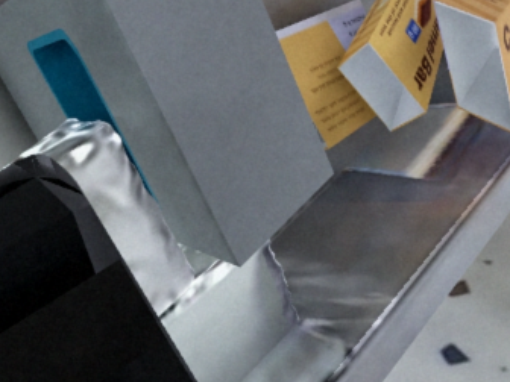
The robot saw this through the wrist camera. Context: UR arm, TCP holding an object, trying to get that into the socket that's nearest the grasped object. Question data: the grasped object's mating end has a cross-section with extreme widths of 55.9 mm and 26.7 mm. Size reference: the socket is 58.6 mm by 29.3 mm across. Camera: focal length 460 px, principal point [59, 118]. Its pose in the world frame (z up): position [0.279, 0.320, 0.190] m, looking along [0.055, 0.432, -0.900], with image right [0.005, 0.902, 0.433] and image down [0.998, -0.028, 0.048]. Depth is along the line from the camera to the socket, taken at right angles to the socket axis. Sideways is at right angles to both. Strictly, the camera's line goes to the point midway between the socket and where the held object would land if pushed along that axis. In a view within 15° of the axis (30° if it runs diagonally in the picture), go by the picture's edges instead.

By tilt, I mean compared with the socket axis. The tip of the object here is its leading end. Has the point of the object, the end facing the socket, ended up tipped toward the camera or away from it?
Toward the camera
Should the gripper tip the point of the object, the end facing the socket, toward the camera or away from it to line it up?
Away from it
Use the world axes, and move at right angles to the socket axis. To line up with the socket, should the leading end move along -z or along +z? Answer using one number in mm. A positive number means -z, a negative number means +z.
17.4
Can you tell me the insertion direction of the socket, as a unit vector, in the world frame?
[-0.51, 0.86, 0.00]
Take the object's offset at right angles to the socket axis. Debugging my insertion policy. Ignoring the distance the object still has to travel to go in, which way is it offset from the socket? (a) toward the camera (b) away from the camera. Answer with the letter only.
a
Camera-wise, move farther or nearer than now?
Farther
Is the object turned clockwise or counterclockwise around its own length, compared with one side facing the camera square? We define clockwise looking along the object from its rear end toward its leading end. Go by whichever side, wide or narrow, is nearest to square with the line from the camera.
clockwise
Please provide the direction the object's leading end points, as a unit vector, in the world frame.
[-0.53, 0.85, 0.04]
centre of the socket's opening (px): [91, 124]
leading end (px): [137, 193]
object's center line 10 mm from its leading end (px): [112, 213]
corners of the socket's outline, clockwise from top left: [30, 49], [68, 37], [158, 206], [109, 191]
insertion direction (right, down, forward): [0.77, -0.53, 0.34]
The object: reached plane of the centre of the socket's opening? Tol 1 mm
no
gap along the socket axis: 5.0 mm
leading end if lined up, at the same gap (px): [79, 133]
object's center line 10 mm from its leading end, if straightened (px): [112, 213]
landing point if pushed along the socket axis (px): [149, 183]
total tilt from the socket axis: 2°
